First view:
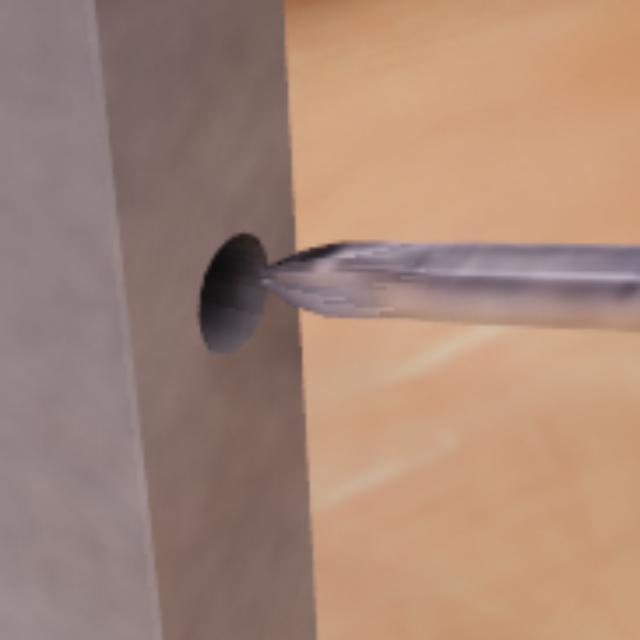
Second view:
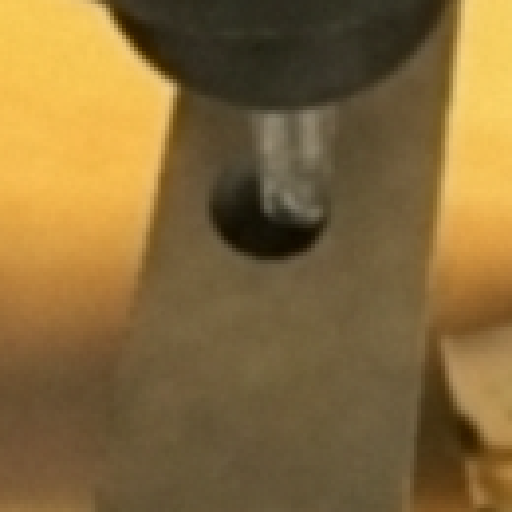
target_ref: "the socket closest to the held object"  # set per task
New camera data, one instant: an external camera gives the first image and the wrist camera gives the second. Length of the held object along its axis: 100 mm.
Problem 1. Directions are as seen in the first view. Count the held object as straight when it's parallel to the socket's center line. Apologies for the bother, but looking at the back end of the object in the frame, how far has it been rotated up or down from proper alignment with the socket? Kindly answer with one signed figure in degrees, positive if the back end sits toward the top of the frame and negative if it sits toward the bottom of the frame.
+8.3°
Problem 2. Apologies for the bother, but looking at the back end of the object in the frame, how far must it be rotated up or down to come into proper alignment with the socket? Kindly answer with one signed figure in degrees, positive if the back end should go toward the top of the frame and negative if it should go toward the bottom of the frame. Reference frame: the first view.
-8.3°
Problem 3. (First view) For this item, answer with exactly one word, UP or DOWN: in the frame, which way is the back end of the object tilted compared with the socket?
UP
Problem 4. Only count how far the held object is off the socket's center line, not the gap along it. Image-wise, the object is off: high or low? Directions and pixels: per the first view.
High
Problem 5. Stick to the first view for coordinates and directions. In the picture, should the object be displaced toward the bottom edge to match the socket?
Yes
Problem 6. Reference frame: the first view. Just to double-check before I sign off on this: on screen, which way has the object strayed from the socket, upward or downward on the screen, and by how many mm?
Upward, 1.9 mm
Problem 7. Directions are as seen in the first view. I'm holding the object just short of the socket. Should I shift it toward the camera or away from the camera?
I should shift it away from the camera.
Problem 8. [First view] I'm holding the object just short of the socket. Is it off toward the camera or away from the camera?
It's off toward the camera.
